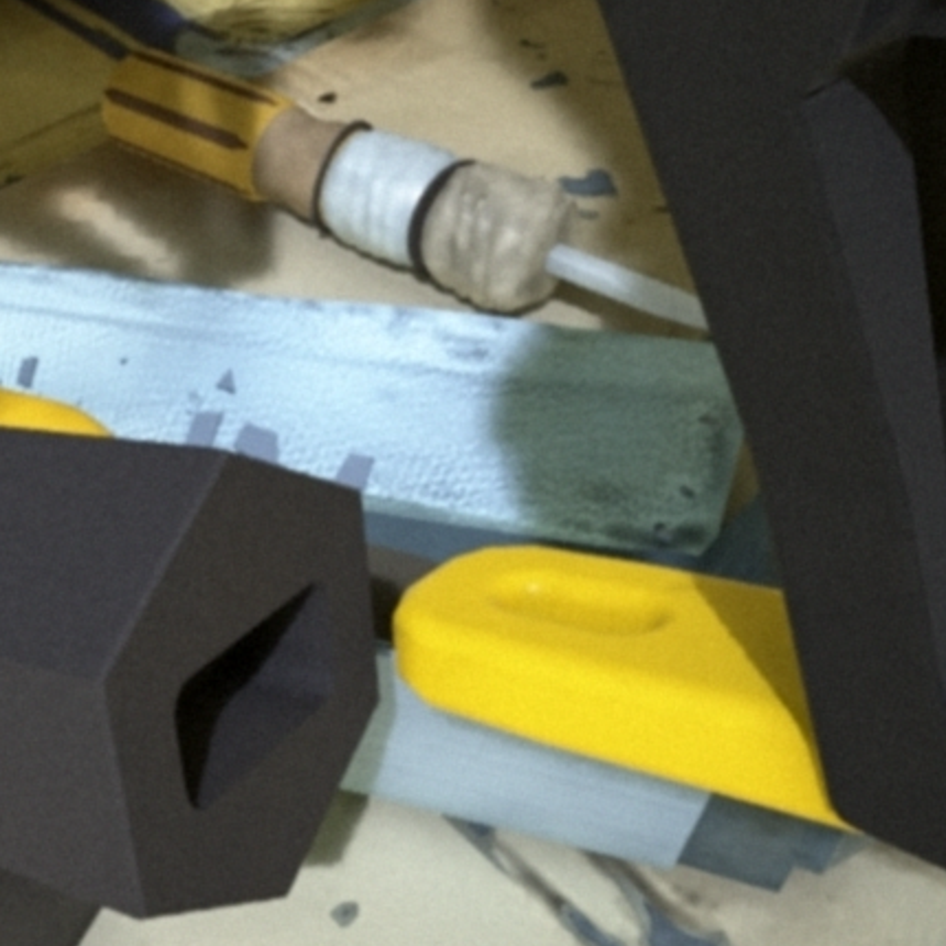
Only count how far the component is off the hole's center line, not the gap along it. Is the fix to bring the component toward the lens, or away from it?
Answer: Toward the lens, 13.9 mm.

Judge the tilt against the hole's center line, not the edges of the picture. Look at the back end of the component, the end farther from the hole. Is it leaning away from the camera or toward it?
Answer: Toward it

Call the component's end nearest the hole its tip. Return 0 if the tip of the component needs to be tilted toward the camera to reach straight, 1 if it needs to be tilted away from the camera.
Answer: 0

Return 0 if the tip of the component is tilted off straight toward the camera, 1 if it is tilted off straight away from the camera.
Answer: 1

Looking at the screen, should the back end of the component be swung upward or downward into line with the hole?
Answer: upward

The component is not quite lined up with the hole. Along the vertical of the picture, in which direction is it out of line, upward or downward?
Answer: Upward

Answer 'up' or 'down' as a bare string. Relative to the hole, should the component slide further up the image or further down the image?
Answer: down

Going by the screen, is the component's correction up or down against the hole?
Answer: The correction is down on the screen.
